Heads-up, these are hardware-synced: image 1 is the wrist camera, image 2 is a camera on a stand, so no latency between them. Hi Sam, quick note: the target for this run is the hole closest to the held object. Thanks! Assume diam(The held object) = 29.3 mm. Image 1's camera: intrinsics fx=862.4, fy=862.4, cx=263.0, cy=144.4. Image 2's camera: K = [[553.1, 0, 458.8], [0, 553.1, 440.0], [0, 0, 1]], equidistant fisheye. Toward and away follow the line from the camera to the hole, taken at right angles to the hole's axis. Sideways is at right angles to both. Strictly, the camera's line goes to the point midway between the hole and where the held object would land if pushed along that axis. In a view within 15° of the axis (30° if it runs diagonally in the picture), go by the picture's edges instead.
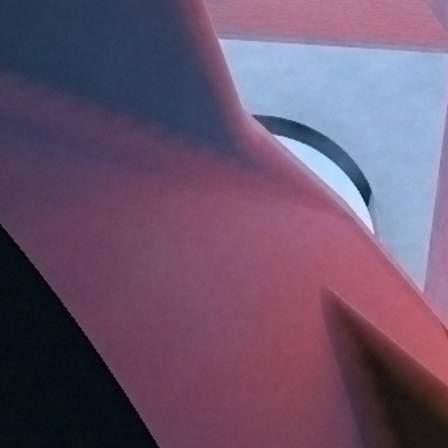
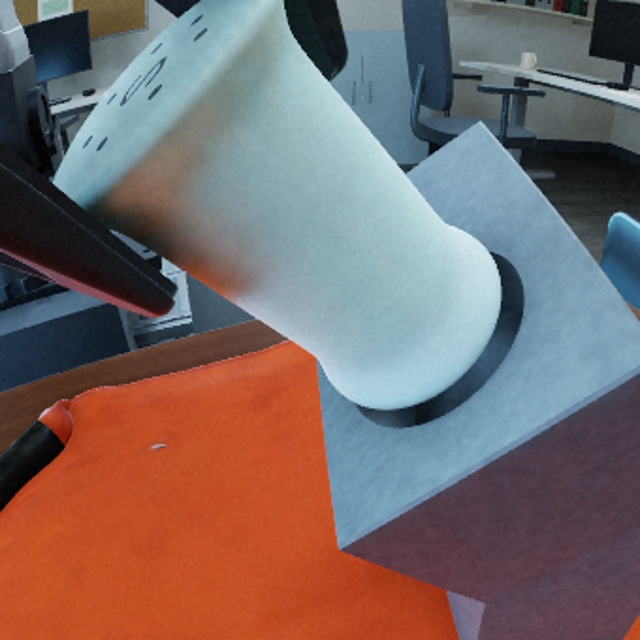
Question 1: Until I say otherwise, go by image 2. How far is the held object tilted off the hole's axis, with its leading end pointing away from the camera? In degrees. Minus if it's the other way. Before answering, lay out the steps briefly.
If it were straight, the held object would be seen about 55° from end-on
It's seen about 43° from end-on
Its rear end leans 55 - 43 = 12° closer to the camera, so its leading end points farther from the camera
Final answer: 12
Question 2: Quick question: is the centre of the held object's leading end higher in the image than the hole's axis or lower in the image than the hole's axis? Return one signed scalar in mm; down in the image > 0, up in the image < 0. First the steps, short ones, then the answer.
Leading end at (408, 316), hole at (429, 331)
Gap along the axis ≈ 4.5 mm
Pushed straight in, it lands at (426, 332)
Its miss has a component of 2.5 px down in the image
Scale that way ≈ 6.69 px/mm
Offset = 2.5 / 6.69 = 0.4 mm
Final answer: 0.4
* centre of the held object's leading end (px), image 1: (257, 248)
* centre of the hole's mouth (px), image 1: (256, 231)
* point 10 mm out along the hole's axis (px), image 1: (250, 266)
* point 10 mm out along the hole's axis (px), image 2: (387, 293)
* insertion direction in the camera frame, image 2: [0.54, 0.41, 0.74]
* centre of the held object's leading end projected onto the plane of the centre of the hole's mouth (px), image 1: (260, 233)
